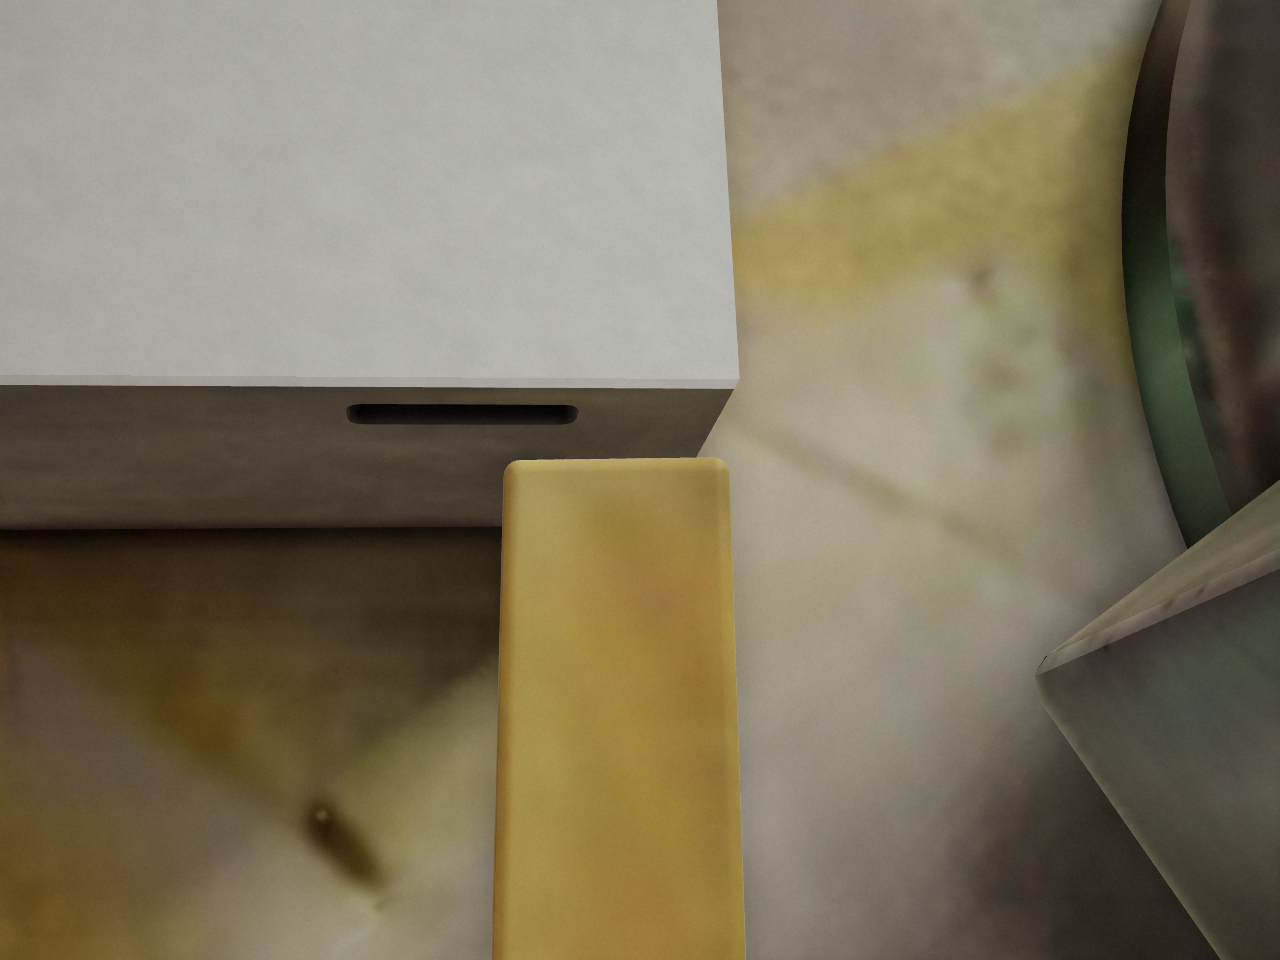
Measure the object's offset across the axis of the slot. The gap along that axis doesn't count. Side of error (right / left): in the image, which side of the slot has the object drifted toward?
Right
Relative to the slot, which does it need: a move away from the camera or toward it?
away
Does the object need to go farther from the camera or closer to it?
Farther from the camera, by 6.9 mm.
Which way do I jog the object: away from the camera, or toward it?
away
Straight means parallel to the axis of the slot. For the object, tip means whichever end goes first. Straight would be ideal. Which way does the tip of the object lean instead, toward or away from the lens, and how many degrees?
Toward the lens, 3.1°
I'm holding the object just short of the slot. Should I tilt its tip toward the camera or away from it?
Away from the camera.
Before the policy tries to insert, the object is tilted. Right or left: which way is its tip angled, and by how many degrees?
Right, 1.6 degrees
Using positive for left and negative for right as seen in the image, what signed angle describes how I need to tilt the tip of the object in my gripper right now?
1.6°
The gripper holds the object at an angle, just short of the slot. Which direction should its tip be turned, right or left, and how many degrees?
Left, 1.6 degrees
